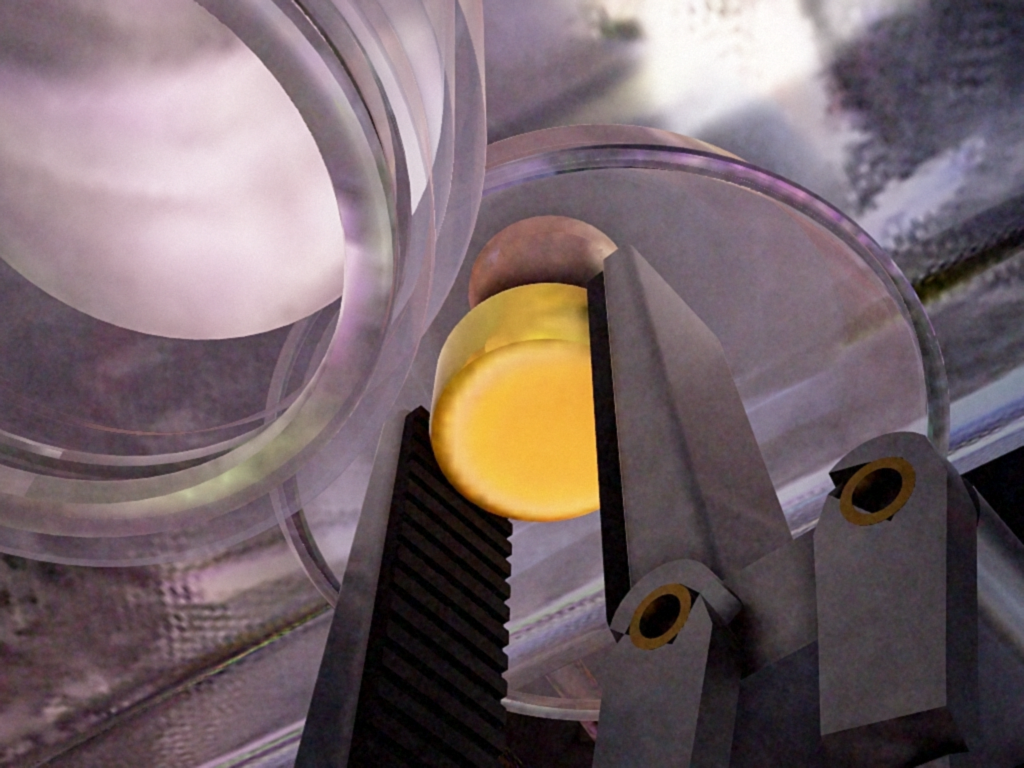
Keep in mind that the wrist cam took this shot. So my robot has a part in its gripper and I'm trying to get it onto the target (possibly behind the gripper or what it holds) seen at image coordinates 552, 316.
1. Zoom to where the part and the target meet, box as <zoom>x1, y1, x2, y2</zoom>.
<zoom>360, 170, 690, 500</zoom>
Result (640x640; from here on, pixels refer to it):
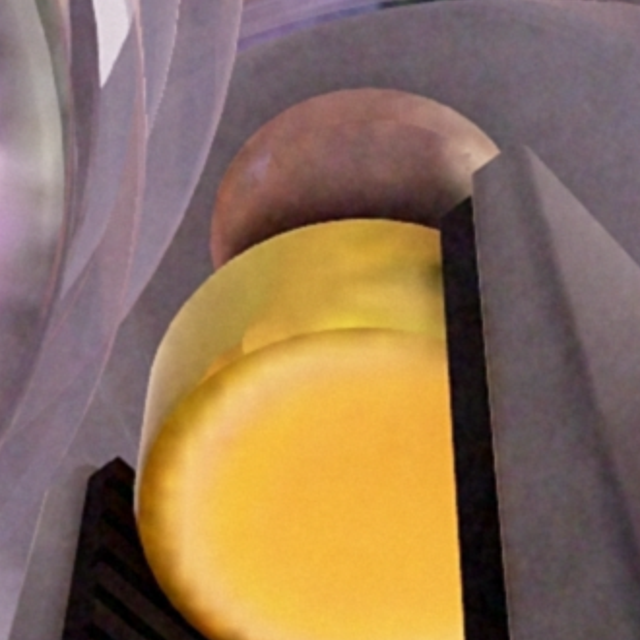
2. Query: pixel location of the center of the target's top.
[372, 284]
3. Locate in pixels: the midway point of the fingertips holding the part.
[363, 430]
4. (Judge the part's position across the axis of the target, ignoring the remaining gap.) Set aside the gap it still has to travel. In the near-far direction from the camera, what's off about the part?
It's too far from the camera.
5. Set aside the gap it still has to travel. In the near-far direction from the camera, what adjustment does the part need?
Move it nearer the camera.
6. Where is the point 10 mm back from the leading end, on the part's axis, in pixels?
[362, 482]
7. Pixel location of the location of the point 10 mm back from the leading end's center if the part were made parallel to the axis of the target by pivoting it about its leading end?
[362, 469]
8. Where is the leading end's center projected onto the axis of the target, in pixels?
[375, 318]
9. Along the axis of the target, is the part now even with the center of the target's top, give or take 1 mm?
no
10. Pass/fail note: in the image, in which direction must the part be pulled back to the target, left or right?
Right
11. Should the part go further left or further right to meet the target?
right
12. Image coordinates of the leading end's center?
[356, 401]
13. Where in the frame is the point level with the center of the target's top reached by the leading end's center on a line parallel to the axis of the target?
[354, 365]
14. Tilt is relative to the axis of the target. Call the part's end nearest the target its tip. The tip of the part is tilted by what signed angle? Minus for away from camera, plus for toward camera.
+6.3°
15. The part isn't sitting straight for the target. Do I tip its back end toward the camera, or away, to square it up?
Toward
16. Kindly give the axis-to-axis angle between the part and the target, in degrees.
6.3
